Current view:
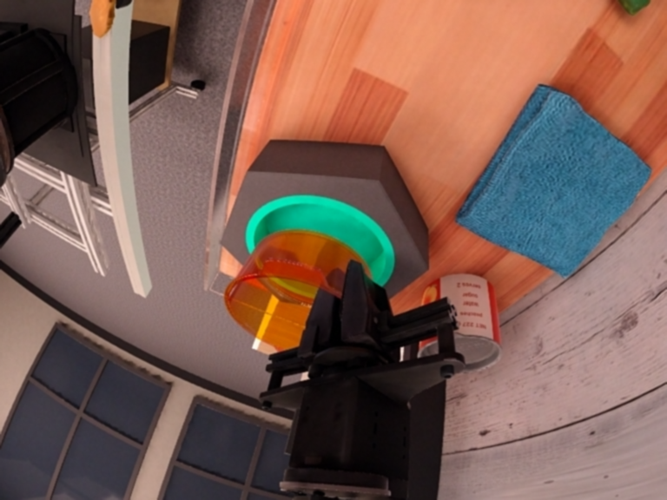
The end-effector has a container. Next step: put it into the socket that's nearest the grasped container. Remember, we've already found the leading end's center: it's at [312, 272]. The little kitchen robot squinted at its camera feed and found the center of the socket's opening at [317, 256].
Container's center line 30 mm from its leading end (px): [299, 310]
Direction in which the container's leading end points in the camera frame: [0.21, -0.71, 0.68]
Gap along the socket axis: 3.2 mm
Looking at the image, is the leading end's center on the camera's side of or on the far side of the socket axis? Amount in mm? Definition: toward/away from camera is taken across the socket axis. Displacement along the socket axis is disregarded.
Far side, 12.2 mm
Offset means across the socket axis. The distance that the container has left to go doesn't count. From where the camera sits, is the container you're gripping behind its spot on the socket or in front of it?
Behind
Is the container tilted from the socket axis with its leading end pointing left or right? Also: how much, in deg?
Right, 1°
